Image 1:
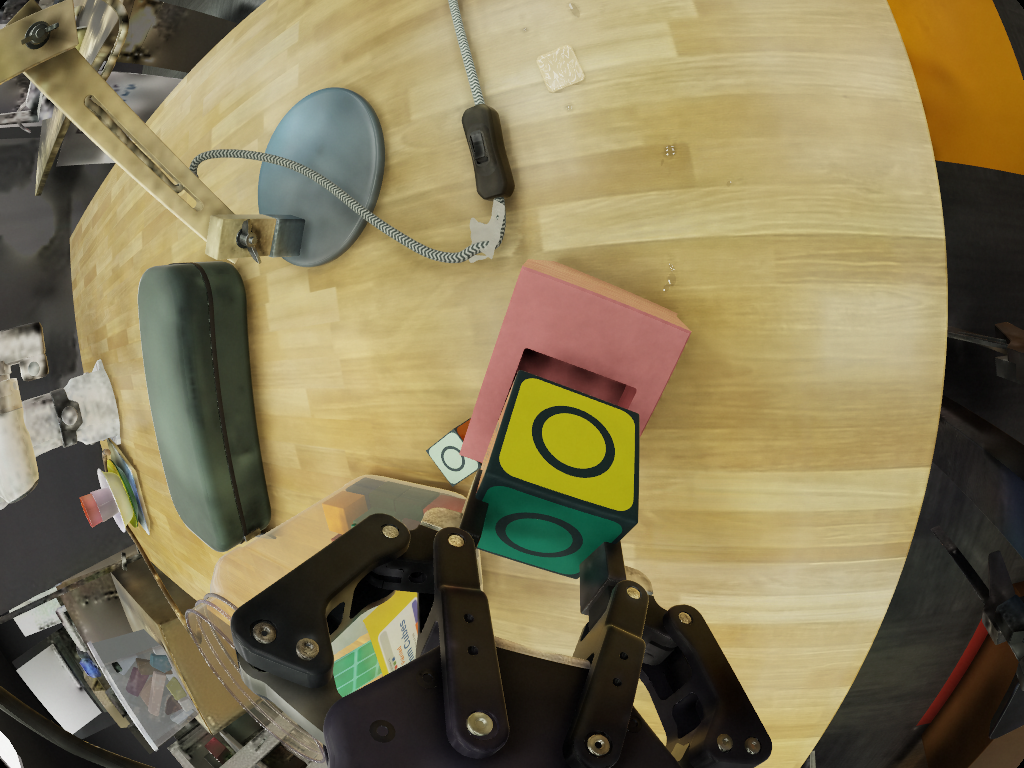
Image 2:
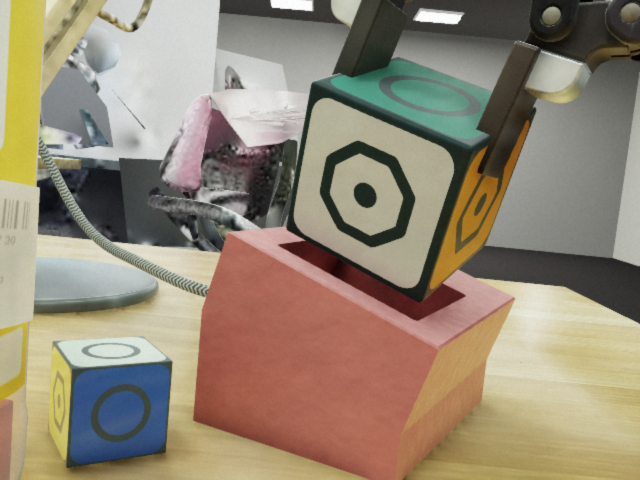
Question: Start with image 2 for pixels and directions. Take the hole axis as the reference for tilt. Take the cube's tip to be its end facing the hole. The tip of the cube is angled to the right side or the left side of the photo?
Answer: It is angled to the right side.

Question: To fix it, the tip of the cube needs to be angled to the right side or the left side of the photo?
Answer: It needs to be angled to the left side.

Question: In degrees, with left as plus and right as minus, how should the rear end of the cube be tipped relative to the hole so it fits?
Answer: -6°

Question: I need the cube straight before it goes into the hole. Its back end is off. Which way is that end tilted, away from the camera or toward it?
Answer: Toward the camera.

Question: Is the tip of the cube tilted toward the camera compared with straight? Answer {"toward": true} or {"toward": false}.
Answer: {"toward": false}

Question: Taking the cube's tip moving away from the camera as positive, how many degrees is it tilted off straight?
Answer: 17°
